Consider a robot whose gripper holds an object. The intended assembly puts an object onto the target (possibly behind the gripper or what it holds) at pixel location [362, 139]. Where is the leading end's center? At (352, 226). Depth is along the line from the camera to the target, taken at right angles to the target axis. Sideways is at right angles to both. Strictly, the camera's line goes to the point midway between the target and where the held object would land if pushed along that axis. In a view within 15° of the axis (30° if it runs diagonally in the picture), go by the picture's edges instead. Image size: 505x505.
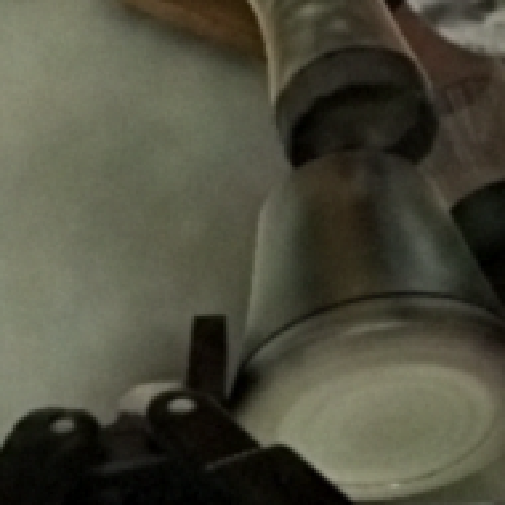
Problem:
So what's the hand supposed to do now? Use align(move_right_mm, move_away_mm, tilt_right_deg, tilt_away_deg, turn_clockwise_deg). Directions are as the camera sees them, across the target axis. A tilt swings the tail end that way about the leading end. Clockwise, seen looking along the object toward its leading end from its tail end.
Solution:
align(8.8, 0.3, 1, 10, 0)

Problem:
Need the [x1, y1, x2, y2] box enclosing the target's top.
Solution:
[285, 79, 436, 192]

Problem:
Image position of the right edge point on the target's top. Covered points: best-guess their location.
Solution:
(438, 119)

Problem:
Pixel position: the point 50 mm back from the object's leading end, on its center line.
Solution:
(381, 387)

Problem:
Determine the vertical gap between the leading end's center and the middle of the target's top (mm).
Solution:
28.7 mm

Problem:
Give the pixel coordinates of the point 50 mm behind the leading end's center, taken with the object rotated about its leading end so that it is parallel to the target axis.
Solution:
(392, 404)

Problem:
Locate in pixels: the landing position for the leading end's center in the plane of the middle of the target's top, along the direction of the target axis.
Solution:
(332, 146)

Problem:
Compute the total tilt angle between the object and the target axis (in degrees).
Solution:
9.7°
